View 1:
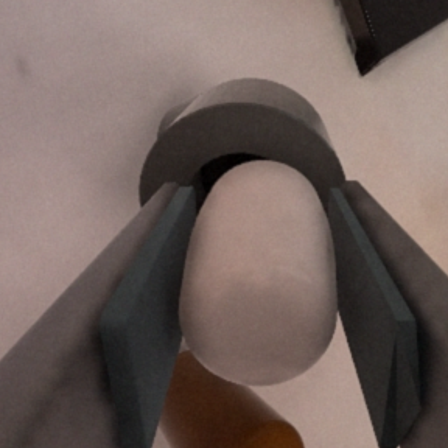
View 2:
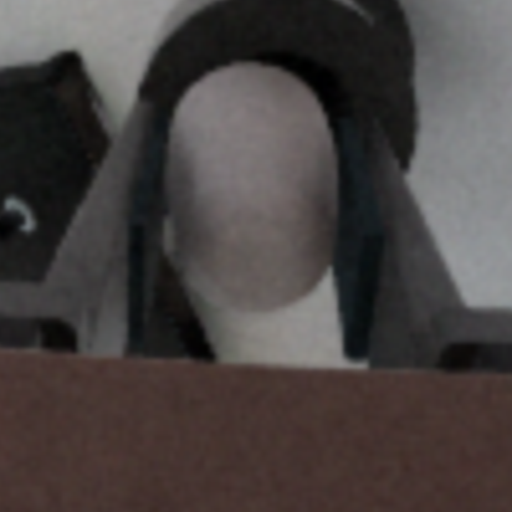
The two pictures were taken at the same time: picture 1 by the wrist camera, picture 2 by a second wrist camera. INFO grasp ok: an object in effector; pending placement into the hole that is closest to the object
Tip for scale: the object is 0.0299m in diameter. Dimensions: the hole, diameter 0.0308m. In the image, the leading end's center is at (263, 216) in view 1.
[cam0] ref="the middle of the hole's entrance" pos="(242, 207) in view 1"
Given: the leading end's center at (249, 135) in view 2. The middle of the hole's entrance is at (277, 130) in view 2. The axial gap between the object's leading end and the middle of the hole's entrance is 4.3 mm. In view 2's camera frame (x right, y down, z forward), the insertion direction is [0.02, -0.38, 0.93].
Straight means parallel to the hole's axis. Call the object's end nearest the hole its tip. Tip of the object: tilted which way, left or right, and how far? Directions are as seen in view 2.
3° to the right

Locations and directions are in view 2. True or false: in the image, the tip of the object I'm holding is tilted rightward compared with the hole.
True

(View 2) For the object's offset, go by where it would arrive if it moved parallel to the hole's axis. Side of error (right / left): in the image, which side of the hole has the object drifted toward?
Left

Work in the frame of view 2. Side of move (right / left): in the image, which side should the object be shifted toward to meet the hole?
Right

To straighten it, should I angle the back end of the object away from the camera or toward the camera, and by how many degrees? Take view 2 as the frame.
Toward the camera, 7 degrees

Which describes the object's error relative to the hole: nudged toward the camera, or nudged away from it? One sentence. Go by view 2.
It's nudged toward the camera.

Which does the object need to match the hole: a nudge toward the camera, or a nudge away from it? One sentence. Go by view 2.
It needs a nudge away from the camera.

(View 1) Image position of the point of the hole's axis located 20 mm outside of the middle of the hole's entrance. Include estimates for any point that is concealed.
(234, 251)

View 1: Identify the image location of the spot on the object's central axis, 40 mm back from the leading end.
(257, 317)

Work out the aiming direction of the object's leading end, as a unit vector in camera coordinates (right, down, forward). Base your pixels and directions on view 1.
[0.02, -0.30, 0.95]

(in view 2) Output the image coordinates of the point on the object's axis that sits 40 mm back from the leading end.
(255, 246)

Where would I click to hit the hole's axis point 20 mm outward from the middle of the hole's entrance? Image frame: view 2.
(286, 164)

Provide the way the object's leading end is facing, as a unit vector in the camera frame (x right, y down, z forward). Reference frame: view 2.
[0.04, -0.49, 0.87]

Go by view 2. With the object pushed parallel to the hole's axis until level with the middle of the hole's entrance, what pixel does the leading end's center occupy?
(248, 129)

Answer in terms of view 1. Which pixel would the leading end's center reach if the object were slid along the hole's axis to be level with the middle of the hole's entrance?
(263, 208)

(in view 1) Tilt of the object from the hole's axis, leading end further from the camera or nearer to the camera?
Further
